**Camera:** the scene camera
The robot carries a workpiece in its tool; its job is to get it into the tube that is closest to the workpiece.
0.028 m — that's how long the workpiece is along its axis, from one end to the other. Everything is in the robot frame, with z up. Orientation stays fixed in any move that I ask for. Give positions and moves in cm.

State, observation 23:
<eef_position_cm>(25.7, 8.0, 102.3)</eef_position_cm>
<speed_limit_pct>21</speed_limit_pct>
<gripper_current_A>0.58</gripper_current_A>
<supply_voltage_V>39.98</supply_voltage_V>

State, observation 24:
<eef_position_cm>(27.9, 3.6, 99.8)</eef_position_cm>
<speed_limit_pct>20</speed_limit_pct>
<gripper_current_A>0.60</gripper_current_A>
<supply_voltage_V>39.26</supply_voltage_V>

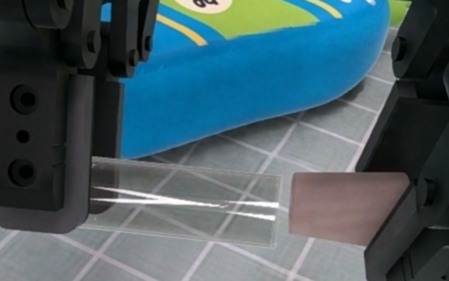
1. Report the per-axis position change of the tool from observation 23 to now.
(2.2, -4.4, -2.5)
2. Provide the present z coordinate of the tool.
99.8
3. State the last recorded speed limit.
20%
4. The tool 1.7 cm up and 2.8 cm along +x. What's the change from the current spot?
(2.8, 0.0, 1.7)
